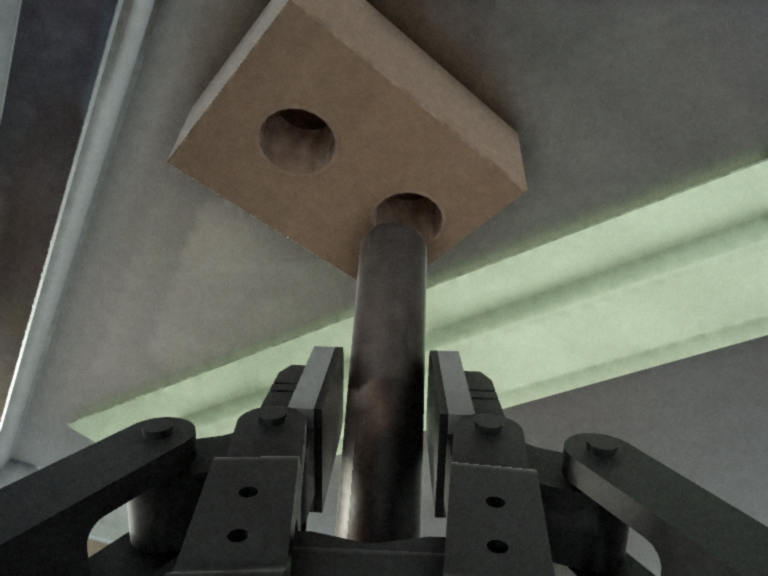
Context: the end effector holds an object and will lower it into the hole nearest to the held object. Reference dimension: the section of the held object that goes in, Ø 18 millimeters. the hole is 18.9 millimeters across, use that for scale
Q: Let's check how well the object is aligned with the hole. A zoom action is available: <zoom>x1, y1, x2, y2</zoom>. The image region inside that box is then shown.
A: <zoom>240, 170, 590, 520</zoom>
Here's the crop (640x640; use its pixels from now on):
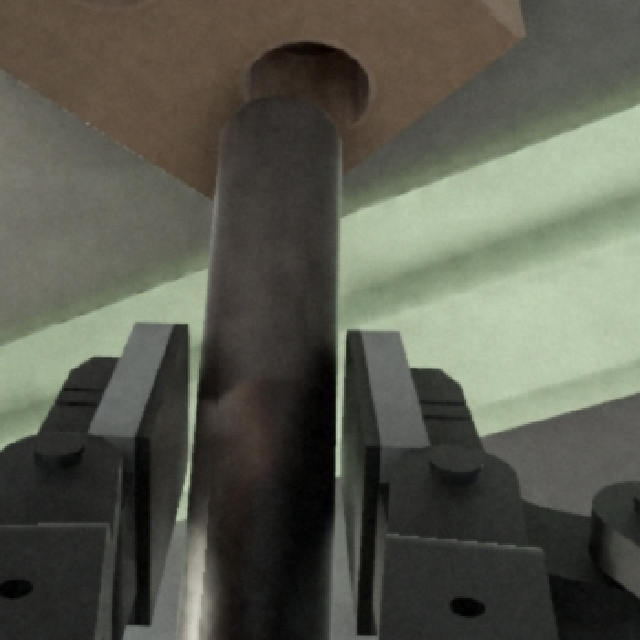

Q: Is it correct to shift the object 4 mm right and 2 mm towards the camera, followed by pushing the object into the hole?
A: No. Tilt the object's tail end 16° towards the camera, pivoting on its leading end. Then make that move, and slide it straight in.

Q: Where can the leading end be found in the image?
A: (281,123)

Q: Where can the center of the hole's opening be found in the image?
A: (306,92)

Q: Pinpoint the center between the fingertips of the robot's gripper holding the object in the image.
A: (265,416)

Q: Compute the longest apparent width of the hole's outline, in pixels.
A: 126

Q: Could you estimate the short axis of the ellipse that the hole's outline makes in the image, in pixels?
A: 97

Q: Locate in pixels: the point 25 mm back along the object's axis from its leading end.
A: (273,277)

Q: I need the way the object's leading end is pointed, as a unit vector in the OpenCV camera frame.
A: [0.05, -0.89, 0.46]

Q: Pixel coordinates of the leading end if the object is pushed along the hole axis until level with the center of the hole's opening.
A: (282,103)

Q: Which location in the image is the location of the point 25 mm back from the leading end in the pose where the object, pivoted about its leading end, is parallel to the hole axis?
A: (275,248)
